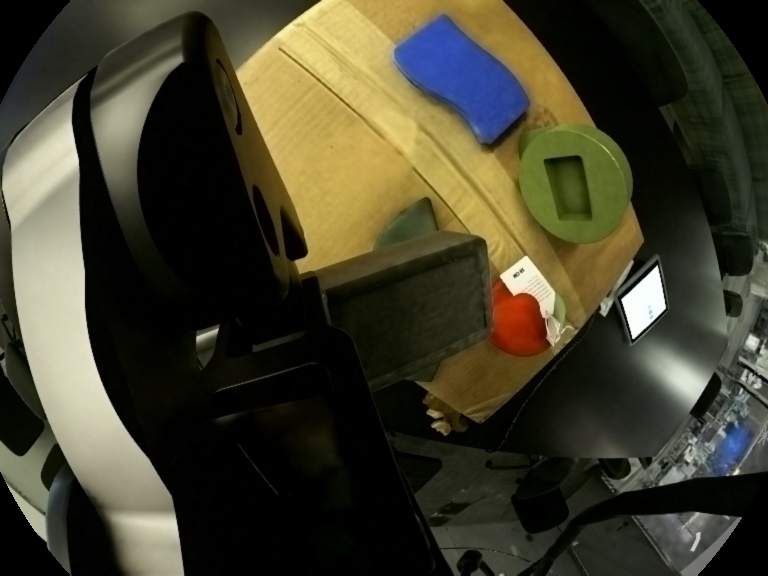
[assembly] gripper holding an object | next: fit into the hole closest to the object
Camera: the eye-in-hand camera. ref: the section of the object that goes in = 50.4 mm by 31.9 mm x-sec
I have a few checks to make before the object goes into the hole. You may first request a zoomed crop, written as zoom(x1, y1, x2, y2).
zoom(290, 80, 670, 460)
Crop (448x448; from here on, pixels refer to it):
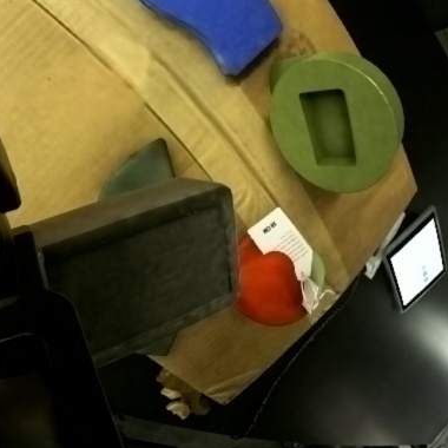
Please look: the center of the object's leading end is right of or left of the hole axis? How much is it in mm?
Left, 1 mm
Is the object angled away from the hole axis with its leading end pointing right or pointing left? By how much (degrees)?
Right, 16.0°
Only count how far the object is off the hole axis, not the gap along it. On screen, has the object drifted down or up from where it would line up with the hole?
Down
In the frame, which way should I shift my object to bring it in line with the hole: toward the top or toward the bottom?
top
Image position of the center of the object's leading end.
(216, 236)
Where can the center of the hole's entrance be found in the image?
(329, 129)
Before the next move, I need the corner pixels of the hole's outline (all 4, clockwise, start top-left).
(297, 93), (343, 88), (358, 166), (316, 165)
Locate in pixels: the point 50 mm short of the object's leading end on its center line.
(104, 282)
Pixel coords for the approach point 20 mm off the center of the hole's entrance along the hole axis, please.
(318, 140)
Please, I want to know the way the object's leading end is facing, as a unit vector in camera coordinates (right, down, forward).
[0.91, -0.34, 0.26]
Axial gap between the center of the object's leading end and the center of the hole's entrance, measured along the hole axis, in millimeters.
124 mm
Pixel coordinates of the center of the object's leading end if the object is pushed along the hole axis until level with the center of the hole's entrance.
(326, 131)
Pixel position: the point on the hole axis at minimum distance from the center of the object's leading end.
(219, 234)
